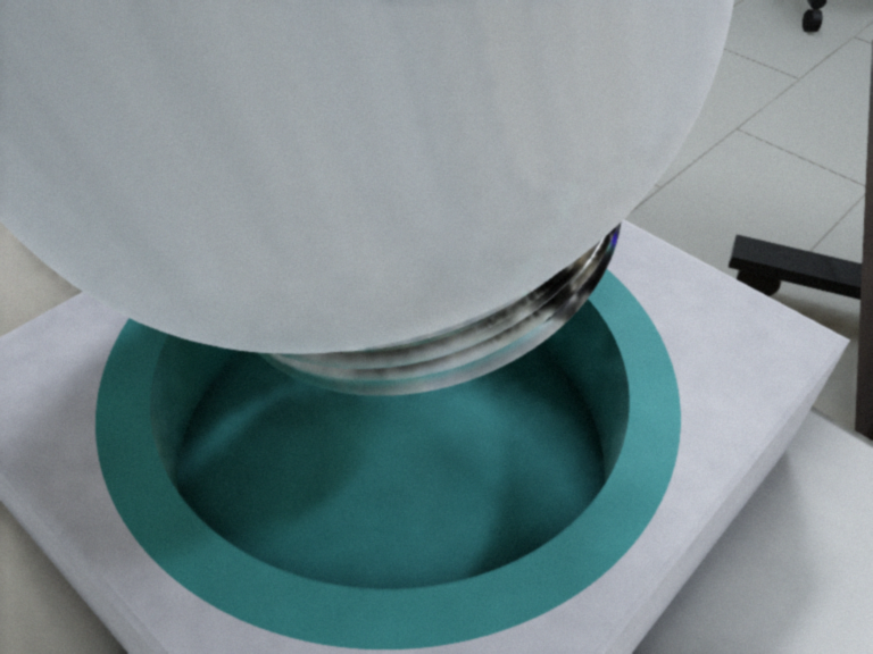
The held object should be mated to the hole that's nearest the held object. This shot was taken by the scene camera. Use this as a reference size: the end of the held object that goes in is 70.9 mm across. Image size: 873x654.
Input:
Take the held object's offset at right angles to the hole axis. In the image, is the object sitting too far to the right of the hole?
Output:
Yes
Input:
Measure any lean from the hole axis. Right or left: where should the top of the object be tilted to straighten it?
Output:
right
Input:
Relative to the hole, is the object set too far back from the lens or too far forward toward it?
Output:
Too far back from the lens, 18 mm.
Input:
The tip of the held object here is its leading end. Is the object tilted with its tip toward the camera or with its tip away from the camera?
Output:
It's tilted 7.0° with its tip away from the camera.
